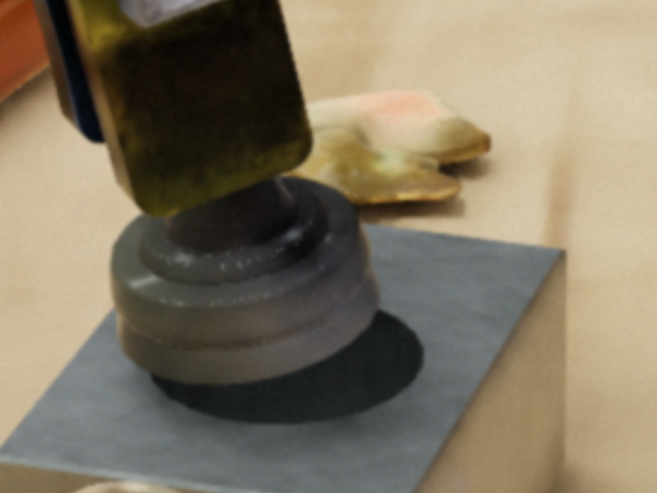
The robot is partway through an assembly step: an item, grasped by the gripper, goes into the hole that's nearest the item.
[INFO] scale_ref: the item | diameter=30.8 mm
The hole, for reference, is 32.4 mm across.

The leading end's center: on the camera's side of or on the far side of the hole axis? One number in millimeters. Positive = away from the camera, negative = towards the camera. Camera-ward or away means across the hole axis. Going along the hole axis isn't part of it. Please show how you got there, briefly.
Leading end at (249, 311), hole at (285, 357)
Gap along the axis ≈ 7.4 mm
Pushed straight in, it lands at (251, 367)
Its miss has a component of 9.3 px towards the camera
Scale that way ≈ 4.03 px/mm
Offset = 9.3 / 4.03 = 2.3 mm
=> -2.3
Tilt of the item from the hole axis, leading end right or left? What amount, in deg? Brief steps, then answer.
Leading end at (249, 311)
10 mm back along its center line: (234, 238)
If it were straight, that would be at (246, 234)
The difference has a component of 12.3 px left
At about 8.71 px/mm, that's 12.3 / 8.71 = 1.4 mm
Its top leans asin(1.4 / 10) = 8° that way, so its leading end points right
=> Right, 8°
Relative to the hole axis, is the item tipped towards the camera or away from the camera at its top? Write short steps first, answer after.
Leading end at (249, 311)
10 mm back along its center line: (234, 238)
If it were straight, that would be at (246, 234)
The difference has a component of 2.3 px towards the camera
At about 3.88 px/mm, that's 2.3 / 3.88 = 0.6 mm
Its top leans asin(0.6 / 10) = 3° that way, so its leading end points away from the camera
=> Towards
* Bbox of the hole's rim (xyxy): [146, 293, 423, 424]
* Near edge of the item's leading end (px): (252, 382)
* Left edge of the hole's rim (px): (146, 361)
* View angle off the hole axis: 62°
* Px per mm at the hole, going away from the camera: 4.0
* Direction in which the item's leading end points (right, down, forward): [0.11, 0.84, 0.53]
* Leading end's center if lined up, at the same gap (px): (284, 301)
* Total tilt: 9°
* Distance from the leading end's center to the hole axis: 4.7 mm
